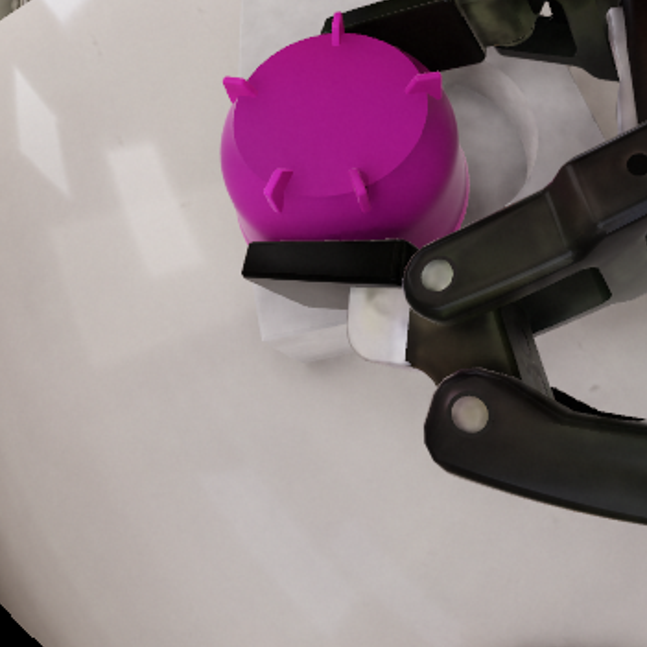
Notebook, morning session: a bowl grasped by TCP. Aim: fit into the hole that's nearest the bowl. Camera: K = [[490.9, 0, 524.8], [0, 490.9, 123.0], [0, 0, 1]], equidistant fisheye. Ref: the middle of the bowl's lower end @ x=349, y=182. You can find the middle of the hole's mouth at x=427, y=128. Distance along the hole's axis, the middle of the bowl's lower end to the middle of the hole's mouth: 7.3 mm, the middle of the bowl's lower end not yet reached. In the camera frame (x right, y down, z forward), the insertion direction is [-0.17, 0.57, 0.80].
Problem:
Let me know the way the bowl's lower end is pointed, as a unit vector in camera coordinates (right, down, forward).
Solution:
[-0.16, 0.57, 0.80]
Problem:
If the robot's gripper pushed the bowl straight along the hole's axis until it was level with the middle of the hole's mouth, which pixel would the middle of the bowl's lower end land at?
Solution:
x=353, y=195
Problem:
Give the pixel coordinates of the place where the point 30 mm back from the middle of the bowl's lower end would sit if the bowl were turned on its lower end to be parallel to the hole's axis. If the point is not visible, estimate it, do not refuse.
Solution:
x=330, y=110
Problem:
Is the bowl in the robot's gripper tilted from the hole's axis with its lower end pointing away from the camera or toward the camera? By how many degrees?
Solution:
0°
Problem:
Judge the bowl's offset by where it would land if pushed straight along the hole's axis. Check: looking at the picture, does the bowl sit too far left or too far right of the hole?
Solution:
Too far left
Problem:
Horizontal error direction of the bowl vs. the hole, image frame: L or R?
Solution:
L
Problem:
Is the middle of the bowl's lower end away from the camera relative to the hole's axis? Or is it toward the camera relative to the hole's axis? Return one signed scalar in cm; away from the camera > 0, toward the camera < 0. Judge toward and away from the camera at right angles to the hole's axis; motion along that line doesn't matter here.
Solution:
-1.87
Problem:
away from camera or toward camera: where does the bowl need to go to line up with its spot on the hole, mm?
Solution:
away from camera, 18.7 mm
